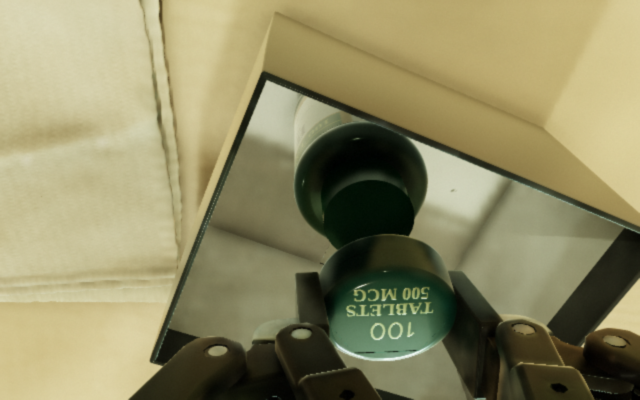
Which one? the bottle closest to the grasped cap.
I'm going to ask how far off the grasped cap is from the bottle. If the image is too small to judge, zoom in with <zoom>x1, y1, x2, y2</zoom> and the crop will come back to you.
<zoom>270, 90, 530, 350</zoom>
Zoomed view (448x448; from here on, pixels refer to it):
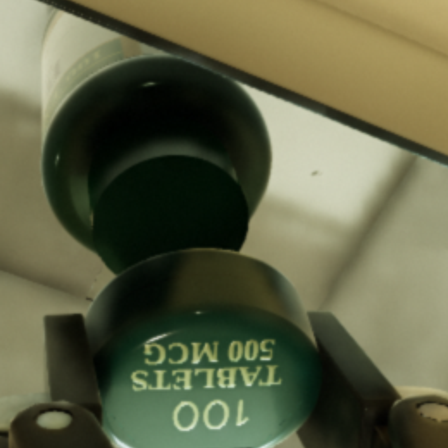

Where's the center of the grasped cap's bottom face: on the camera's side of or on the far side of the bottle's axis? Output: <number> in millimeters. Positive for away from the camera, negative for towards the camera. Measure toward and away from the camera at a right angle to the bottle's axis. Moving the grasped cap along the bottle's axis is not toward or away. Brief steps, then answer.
Leading end at (193, 329), bottle at (170, 225)
Gap along the axis ≈ 23.4 mm
Pushed straight on, it lands at (176, 258)
Its miss has a component of 33.6 px away from the camera
Scale that way ≈ 4.31 px/mm
Offset = 33.6 / 4.31 = 7.8 mm
Final answer: 7.8

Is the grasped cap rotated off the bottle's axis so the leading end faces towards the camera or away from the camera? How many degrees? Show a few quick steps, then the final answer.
If it were straight, the grasped cap would be seen about 38° from end-on
It's seen about 47° from end-on
Its rear end leans 47 - 38 = 9° away from the camera, so its leading end points towards the camera
Final answer: towards, 9 deg

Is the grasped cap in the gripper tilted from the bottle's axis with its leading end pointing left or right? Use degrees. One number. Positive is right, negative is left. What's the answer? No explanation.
3

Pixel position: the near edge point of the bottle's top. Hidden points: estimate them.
(154, 156)

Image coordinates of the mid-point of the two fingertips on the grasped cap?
(184, 359)

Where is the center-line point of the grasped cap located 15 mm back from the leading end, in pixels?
(203, 396)

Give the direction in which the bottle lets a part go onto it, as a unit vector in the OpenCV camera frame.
[-0.04, -0.47, 0.88]

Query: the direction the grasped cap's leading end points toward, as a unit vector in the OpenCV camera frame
[-0.02, -0.61, 0.79]

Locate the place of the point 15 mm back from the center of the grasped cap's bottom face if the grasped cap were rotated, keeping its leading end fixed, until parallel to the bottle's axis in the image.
(206, 385)

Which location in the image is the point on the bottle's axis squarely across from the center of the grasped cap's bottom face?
(186, 294)

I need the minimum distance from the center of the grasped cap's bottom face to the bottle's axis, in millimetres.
7.8 mm
